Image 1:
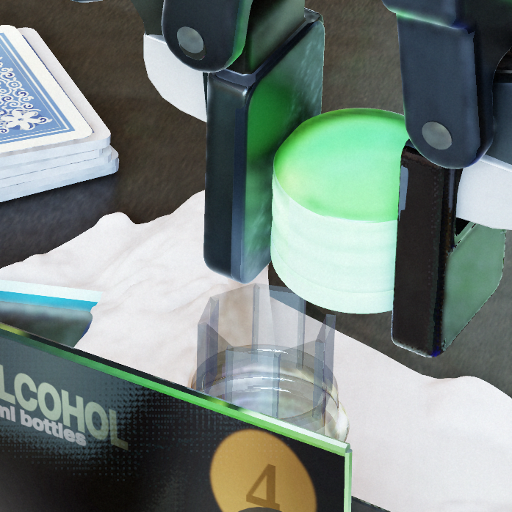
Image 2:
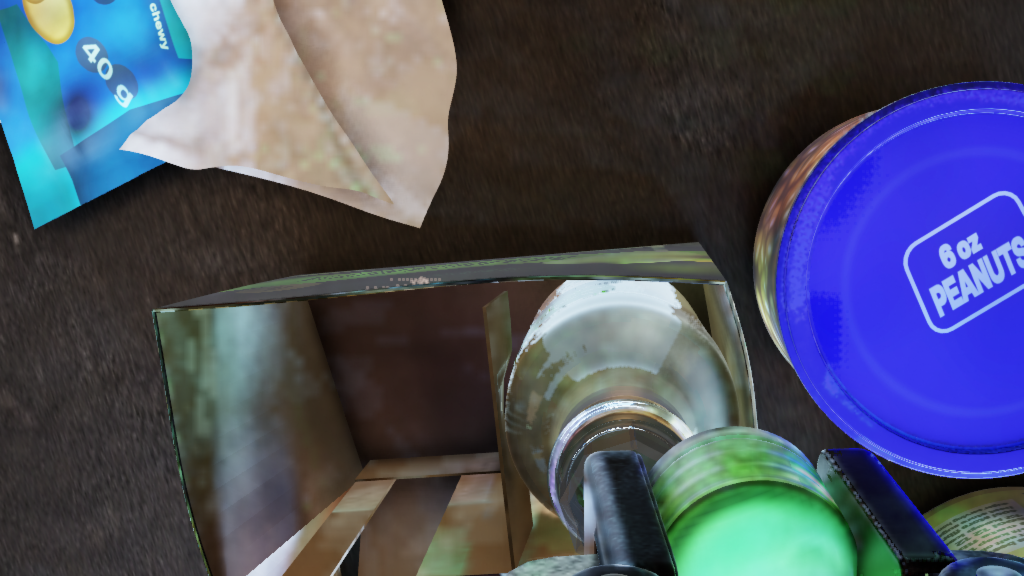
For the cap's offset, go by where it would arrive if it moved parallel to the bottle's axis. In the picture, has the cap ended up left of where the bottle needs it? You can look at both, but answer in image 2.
No

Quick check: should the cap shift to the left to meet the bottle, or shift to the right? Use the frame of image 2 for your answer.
It should shift to the left.

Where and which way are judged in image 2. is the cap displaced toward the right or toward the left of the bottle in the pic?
toward the right

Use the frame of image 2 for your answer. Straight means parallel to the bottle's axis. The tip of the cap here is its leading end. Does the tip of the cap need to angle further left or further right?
Further right

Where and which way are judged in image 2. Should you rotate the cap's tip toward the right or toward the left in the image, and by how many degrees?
Toward the right, 2°

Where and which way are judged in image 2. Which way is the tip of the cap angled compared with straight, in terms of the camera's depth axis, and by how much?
Toward the camera, 10°
